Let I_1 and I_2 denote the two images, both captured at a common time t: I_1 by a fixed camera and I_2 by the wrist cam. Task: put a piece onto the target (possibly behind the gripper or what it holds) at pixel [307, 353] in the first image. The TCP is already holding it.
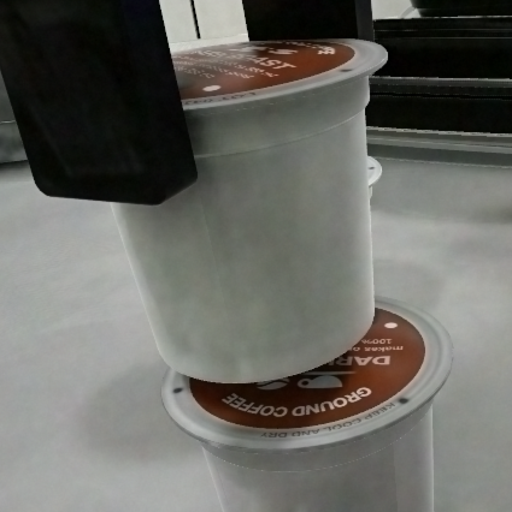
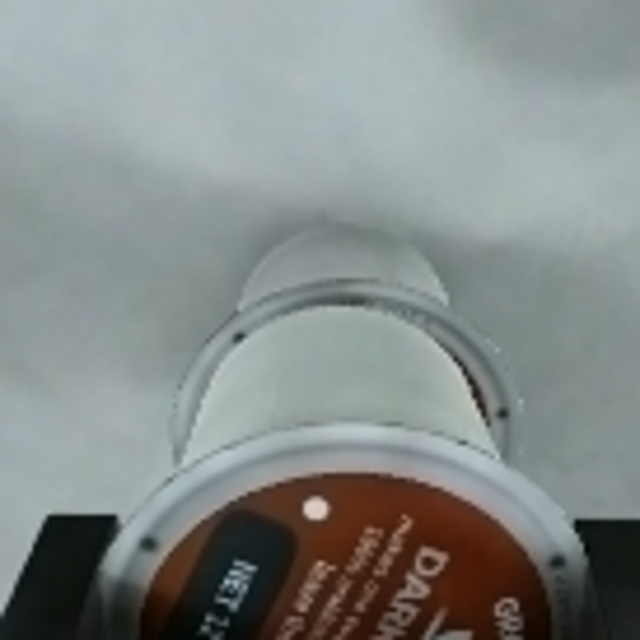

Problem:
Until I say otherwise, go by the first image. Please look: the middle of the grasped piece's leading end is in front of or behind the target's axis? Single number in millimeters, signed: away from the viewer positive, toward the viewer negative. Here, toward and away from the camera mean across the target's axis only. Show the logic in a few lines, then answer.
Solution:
The first image: leading end at (268, 327), target at (307, 353)
The second image: leading end at (338, 427), target at (348, 446)
Let g be the gap along the axis, d the offset away from the first image's camera, and s the offset to the right in the first image
s ≈ -5.8 mm
In the first image it looks 5.5 mm out along the axis: 0.87 g + 0.5 d + 0.01 s = 5.5
In the second image it looks -1.3 mm across the axis (right is positive): 0.83 d + 0.55 s = -1.3
Solving: g = 5.1 mm, d = 2.3 mm
Answer: 2.3
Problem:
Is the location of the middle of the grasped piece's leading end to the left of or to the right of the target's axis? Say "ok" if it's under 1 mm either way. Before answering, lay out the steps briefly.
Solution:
Leading end at (268, 327), target at (307, 353)
Gap along the axis ≈ 5.2 mm
Pushed straight on, it lands at (273, 353)
Its miss has a component of 33.5 px to the left
Scale that way ≈ 5.8 px/mm
Offset = 33.5 / 5.8 = 5.8 mm
Answer: Left
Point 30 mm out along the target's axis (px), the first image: (280, 191)
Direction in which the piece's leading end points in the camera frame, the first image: [0.10, 0.91, 0.40]
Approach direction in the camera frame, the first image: [0.10, 0.91, 0.41]
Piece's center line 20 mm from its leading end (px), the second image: (341, 508)
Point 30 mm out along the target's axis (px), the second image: (353, 574)
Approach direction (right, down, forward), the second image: [-0.04, -0.44, 0.90]
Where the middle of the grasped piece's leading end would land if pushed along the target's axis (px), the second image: (337, 409)
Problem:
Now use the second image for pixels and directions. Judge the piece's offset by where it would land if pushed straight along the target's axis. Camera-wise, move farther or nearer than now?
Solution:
Farther
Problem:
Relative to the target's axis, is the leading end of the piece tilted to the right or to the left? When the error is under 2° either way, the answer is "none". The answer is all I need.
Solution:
none
